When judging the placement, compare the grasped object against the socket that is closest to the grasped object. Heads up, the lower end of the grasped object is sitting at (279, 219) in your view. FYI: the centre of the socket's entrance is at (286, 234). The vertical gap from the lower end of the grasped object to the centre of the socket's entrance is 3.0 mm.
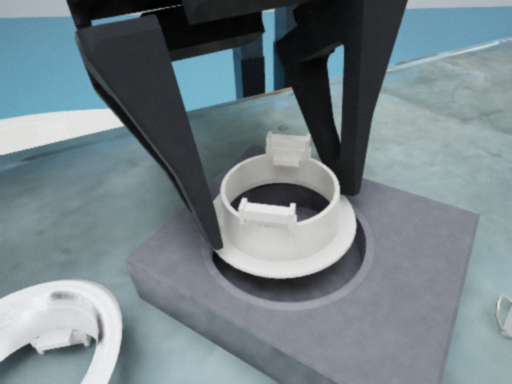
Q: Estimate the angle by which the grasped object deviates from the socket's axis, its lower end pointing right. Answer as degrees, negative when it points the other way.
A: 1
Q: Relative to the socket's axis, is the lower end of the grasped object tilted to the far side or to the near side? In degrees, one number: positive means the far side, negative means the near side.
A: -1
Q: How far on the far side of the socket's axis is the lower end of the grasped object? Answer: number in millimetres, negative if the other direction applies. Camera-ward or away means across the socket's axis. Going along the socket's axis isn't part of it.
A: 6
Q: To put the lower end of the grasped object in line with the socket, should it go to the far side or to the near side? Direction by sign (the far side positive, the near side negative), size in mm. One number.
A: -6
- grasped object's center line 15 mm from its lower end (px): (279, 191)
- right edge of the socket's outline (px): (365, 236)
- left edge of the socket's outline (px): (209, 232)
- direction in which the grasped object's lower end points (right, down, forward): [0.05, 0.77, 0.64]
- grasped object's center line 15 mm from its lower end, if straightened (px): (280, 191)
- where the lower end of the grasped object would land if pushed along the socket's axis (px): (279, 224)
